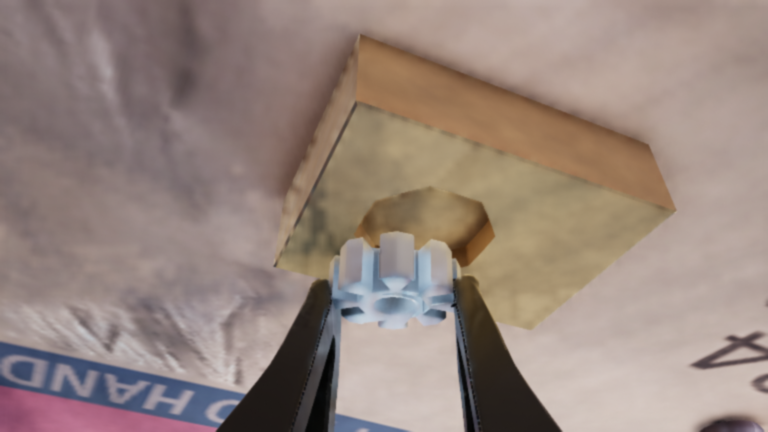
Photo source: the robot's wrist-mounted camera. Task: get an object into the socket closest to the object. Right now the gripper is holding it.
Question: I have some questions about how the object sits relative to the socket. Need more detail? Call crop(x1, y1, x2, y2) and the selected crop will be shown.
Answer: crop(210, 10, 590, 390)
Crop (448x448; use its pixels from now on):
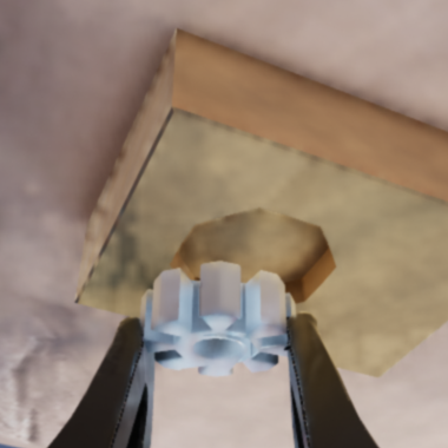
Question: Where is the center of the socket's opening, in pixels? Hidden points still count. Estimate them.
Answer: (253, 265)
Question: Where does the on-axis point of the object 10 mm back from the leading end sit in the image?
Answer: (217, 340)
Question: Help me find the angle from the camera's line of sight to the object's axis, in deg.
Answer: 63°
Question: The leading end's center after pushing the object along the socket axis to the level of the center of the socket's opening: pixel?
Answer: (217, 260)
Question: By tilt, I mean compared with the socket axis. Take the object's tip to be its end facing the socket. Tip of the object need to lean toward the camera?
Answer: No
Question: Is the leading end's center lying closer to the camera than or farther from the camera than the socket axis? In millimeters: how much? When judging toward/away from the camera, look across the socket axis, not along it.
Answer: Closer, 2.3 mm
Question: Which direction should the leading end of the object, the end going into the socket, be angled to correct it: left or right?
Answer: left
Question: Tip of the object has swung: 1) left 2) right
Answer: 2
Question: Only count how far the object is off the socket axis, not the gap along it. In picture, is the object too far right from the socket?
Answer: No
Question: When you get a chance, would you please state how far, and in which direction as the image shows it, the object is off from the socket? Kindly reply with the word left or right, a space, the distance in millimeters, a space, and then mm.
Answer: left 7.9 mm
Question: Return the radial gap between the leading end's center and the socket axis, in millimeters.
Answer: 8.2 mm
